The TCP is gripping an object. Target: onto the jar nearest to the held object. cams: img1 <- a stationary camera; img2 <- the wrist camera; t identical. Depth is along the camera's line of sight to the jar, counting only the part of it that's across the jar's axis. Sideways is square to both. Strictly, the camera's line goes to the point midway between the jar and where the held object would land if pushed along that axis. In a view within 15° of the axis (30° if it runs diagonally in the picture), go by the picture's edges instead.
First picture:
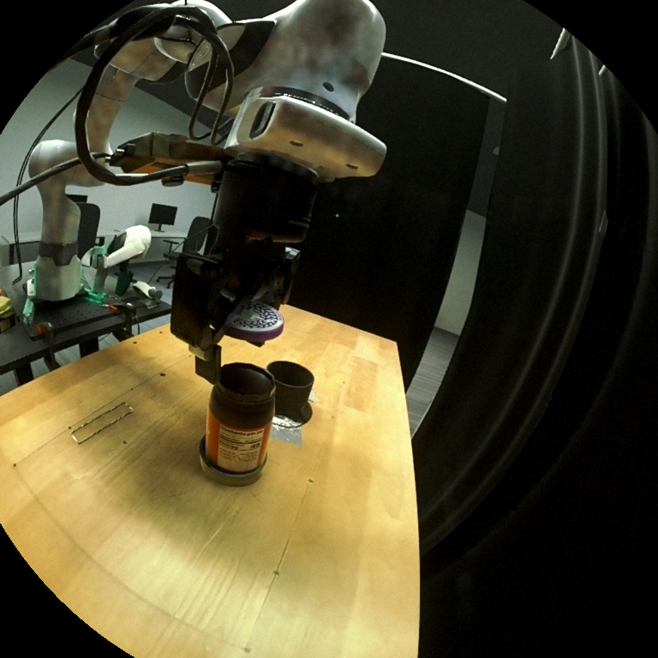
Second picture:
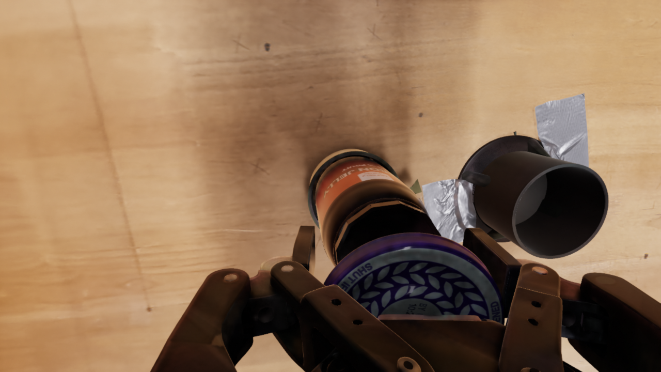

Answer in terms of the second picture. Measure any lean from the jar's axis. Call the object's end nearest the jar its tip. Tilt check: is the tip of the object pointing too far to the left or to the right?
right
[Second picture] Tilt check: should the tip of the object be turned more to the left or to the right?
left
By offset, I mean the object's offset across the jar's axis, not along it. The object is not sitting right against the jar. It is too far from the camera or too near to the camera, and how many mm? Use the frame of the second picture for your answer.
Too near to the camera, by 10 mm.
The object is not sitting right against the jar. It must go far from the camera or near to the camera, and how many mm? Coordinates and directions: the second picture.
Far from the camera, by 10 mm.
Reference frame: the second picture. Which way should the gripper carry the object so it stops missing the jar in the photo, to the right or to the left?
It should carry it to the right.
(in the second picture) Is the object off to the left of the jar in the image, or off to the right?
It's off to the left.
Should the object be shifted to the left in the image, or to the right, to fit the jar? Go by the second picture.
It should be shifted to the right.
